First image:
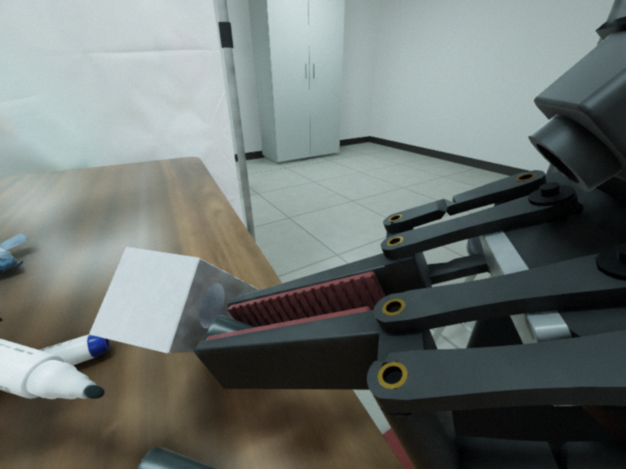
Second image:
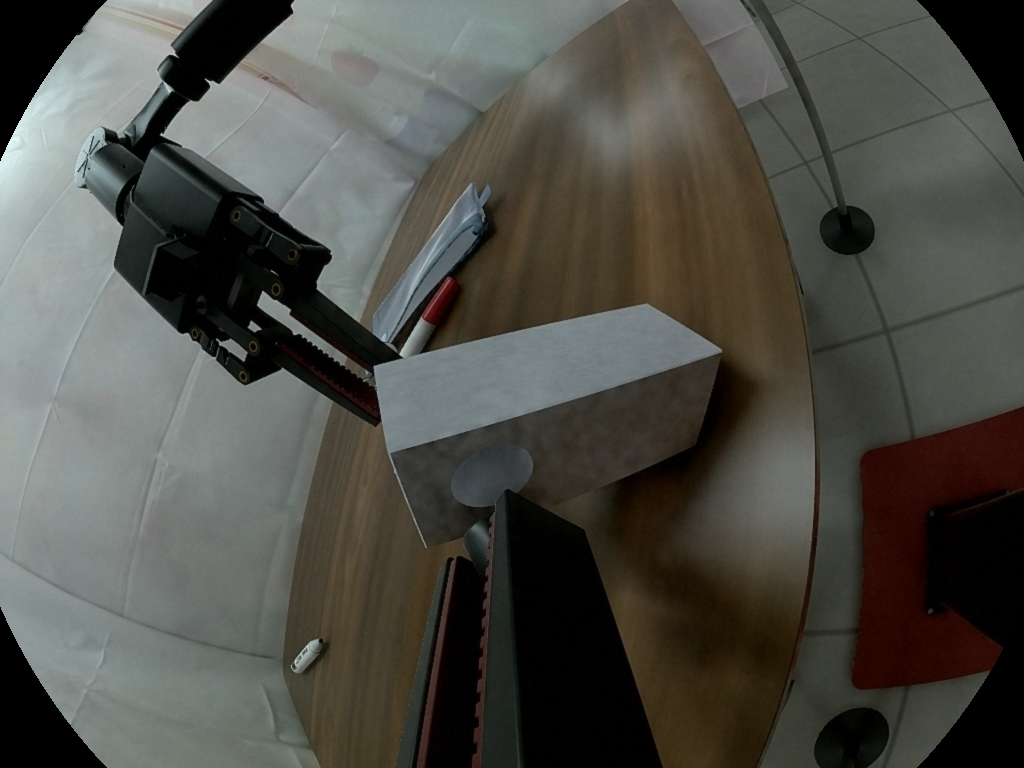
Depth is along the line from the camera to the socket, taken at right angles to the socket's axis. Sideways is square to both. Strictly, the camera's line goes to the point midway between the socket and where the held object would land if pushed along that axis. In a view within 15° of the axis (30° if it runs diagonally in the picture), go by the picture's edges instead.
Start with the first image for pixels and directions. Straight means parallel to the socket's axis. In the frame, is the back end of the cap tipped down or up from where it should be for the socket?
down
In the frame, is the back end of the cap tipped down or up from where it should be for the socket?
down
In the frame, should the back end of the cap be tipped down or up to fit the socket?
up
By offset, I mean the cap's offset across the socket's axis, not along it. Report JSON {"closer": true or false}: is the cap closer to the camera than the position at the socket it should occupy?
{"closer": true}
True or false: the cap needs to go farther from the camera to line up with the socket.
True
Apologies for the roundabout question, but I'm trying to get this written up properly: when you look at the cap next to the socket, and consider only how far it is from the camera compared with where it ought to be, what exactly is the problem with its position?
It's too close to the camera
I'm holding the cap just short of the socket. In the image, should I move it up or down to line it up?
up
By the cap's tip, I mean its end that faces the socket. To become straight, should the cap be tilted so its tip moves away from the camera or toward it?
It should be tilted so its tip moves away from the camera.
